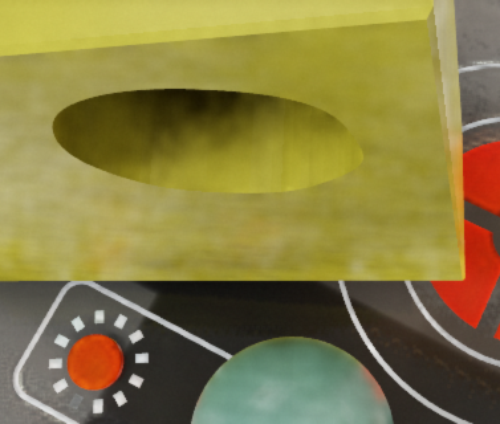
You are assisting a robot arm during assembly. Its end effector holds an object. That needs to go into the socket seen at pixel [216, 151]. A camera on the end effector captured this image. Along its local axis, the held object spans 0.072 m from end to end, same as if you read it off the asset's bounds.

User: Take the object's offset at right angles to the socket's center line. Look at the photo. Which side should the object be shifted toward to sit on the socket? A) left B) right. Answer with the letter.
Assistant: A
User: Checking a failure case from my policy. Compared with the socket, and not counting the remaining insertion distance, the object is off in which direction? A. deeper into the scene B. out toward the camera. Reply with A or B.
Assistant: A
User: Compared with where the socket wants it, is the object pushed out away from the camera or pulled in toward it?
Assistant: Pushed out
